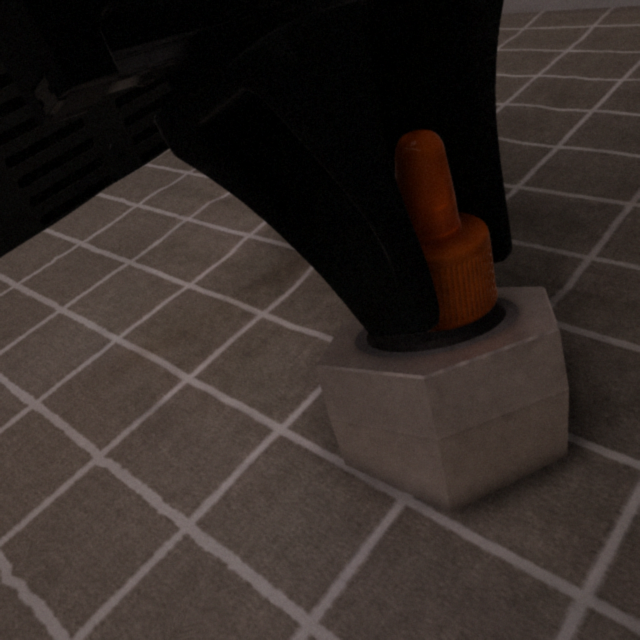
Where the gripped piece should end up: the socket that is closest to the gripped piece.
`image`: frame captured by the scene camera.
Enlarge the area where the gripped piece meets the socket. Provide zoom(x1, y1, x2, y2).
zoom(250, 100, 640, 490)
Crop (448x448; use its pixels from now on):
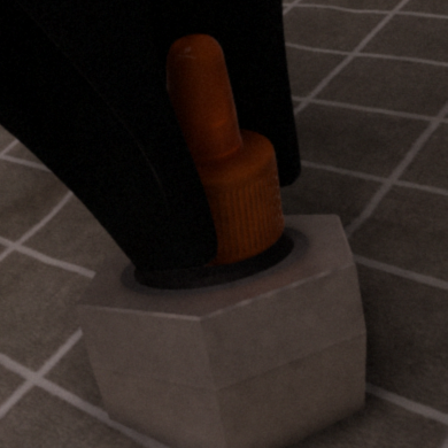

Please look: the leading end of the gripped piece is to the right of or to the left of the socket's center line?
Right

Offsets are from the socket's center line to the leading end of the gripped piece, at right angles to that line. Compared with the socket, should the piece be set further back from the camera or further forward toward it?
Further forward

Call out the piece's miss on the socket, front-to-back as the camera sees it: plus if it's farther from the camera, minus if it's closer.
+3.1 mm

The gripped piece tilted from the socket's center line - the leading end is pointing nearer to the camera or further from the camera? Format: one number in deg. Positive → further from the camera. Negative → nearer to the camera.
+15

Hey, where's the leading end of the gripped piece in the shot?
(215, 229)

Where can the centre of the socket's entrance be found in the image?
(211, 257)

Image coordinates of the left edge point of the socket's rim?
(133, 273)

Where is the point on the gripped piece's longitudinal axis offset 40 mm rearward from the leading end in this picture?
(195, 65)

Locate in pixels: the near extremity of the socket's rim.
(217, 285)

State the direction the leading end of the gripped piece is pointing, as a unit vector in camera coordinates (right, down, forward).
[0.20, 0.83, 0.51]

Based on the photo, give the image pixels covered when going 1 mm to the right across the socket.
4.3

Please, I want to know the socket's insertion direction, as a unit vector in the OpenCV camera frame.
[0.25, 0.93, 0.27]

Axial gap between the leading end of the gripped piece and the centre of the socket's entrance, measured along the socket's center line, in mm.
5.6 mm

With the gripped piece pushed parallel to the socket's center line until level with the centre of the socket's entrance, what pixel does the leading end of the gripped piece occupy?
(219, 251)
